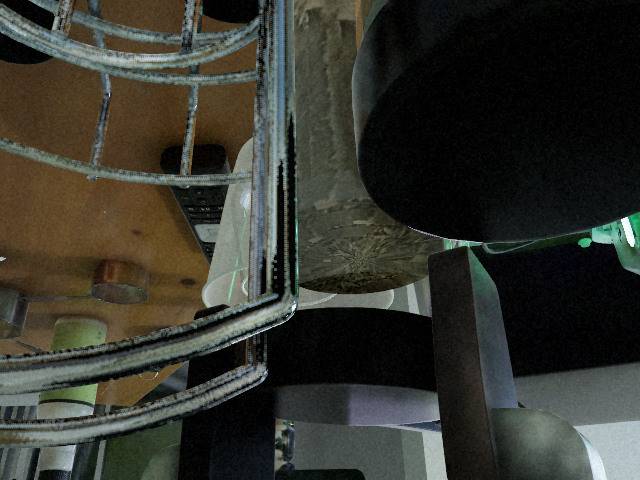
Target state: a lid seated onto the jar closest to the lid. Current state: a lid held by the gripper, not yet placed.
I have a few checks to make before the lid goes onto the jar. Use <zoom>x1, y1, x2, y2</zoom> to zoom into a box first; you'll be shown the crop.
<zoom>180, 100, 560, 480</zoom>
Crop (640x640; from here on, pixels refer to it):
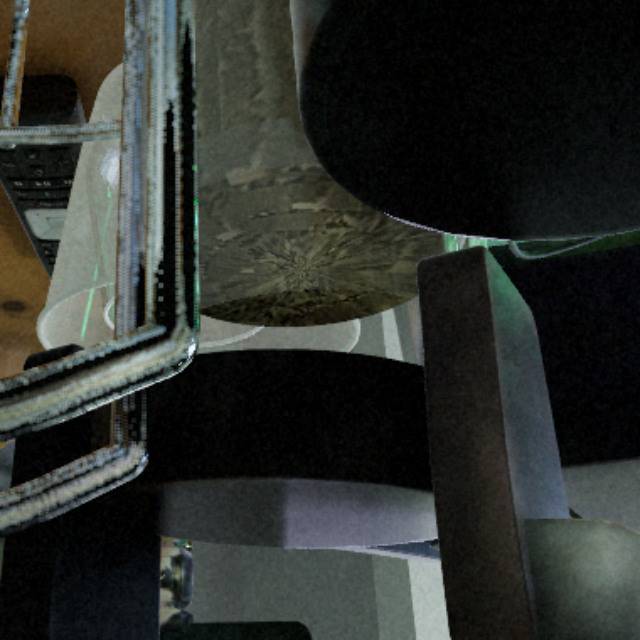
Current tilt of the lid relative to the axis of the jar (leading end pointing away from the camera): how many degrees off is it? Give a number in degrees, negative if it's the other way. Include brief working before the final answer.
If it were straight, the lid would be seen about 72° from end-on
It's seen about 74° from end-on
Its rear end leans 74 - 72 = 2° away from the camera, so its leading end points towards the camera
Answer: -2
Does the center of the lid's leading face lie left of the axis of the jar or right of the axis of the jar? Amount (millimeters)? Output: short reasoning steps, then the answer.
Leading end at [286, 411], jar at [300, 270]
Gap along the axis ≈ 17.7 mm
Pushed straight on, it lands at [279, 277]
Its miss has a component of 21.3 px left
Scale that way ≈ 7.9 px/mm
Offset = 21.3 / 7.9 = 2.7 mm
Answer: left, 2.7 mm
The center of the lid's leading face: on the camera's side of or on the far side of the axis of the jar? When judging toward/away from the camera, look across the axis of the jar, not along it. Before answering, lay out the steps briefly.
Leading end at [286, 411], jar at [300, 270]
Gap along the axis ≈ 17.7 mm
Pushed straight on, it lands at [279, 277]
Its miss has a component of 6.0 px away from the camera
Scale that way ≈ 3.44 px/mm
Offset = 6.0 / 3.44 = 1.7 mm
Answer: far side
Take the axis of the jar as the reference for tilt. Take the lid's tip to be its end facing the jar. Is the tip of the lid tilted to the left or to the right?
The tip is tilted to the right.
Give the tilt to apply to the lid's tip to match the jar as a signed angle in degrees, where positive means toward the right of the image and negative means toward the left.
-3°
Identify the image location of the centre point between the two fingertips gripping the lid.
[264, 320]
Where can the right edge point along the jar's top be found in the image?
[449, 262]
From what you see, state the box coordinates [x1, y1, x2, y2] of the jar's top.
[152, 194, 450, 327]
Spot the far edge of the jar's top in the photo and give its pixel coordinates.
[302, 327]
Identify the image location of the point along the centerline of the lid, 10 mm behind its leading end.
[286, 497]
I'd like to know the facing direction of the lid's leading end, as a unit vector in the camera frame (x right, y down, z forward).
[0.03, -0.90, 0.44]
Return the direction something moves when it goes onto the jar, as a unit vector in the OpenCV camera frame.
[-0.03, -0.88, 0.47]
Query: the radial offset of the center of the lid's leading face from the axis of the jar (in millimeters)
3.2 mm
